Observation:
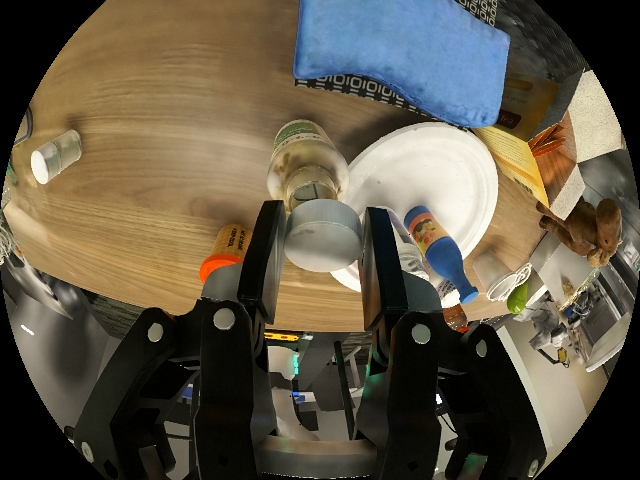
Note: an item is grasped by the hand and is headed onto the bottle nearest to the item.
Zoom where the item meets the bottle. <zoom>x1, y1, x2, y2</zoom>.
<zoom>270, 160, 390, 280</zoom>
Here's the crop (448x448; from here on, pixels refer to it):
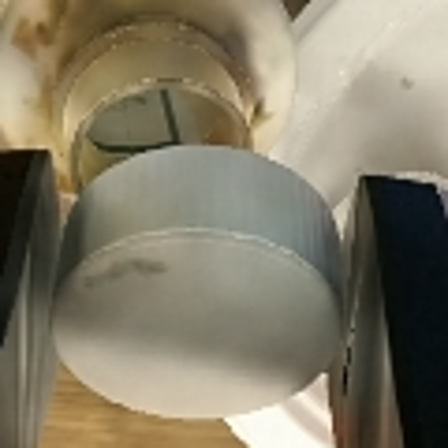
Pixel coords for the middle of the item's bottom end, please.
[200, 252]
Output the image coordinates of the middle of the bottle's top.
[162, 163]
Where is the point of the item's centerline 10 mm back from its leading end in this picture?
[196, 331]
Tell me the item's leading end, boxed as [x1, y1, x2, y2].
[63, 142, 339, 339]
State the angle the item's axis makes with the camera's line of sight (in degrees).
45°
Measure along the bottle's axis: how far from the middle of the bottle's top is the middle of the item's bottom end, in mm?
15.9 mm
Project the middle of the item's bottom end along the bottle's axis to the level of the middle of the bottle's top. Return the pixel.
[180, 168]
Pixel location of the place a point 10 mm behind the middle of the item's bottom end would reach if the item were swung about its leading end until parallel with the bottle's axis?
[216, 319]
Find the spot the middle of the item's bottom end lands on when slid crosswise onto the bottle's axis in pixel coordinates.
[180, 247]
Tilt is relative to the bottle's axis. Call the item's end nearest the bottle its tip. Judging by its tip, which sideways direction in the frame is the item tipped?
Right
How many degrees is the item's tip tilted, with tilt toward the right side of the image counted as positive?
11°
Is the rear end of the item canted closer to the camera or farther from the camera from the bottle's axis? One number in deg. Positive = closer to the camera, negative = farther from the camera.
-6
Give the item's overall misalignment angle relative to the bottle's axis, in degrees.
13°
